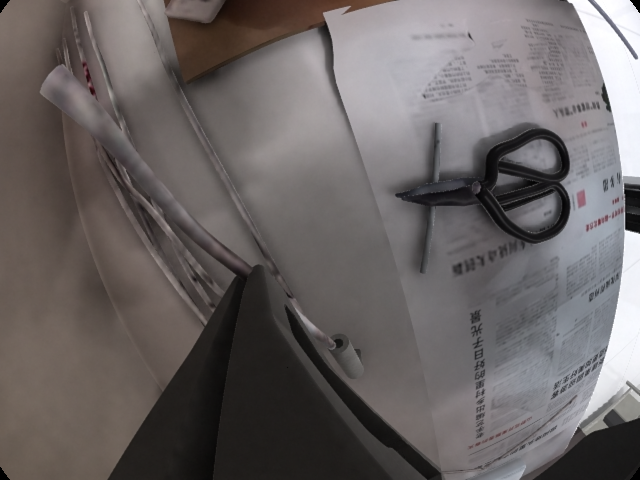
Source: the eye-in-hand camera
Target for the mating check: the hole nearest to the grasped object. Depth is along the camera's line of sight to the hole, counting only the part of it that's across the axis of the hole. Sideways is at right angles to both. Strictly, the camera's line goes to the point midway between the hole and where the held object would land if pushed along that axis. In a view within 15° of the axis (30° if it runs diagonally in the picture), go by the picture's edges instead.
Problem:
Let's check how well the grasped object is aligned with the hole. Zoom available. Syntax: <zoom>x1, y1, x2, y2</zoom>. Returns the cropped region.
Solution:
<zoom>290, 290, 390, 390</zoom>
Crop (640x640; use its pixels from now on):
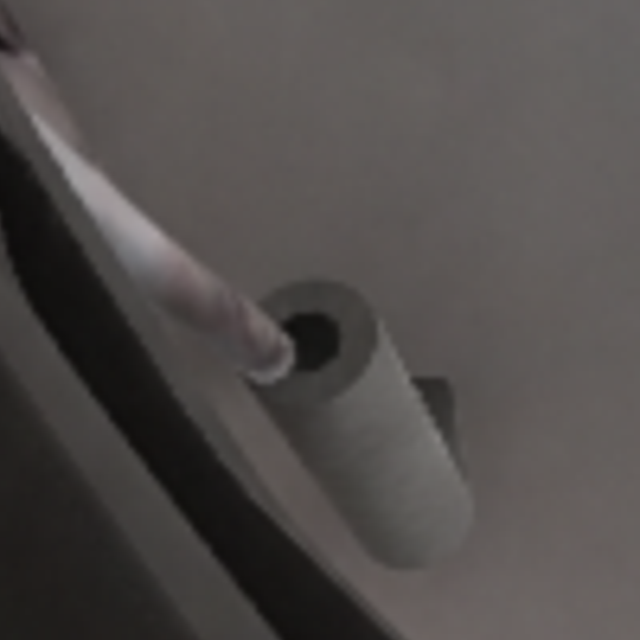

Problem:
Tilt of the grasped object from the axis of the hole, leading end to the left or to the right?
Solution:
Right

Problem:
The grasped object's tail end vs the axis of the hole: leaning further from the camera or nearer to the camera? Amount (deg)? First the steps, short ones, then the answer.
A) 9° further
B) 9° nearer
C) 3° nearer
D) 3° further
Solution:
Leading end at [267, 356]
30 mm back along its center line: [132, 256]
If it were straight, that would be at [150, 174]
The difference has a component of 55.2 px nearer to the camera
At about 11.23 px/mm, that's 55.2 / 11.23 = 4.9 mm
Its tail end leans asin(4.9 / 30) = 9° that way, so its leading end points further from the camera
Answer: B

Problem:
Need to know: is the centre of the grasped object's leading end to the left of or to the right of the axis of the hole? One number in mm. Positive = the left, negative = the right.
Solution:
3.5

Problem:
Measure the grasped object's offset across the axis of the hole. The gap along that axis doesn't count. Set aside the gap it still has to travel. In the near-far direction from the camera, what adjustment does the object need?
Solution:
Move it farther from the camera.

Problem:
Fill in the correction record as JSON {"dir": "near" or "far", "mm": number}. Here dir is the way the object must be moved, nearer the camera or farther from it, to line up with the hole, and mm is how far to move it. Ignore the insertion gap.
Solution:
{"dir": "far", "mm": 1.6}
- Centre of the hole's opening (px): [306, 341]
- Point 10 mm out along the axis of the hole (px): [275, 289]
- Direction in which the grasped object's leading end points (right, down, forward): [0.35, 0.56, 0.75]
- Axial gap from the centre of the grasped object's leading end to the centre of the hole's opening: 4.0 mm
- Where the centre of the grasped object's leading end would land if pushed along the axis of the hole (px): [280, 375]
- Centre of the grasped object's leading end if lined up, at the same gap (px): [294, 321]
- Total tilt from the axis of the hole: 12°
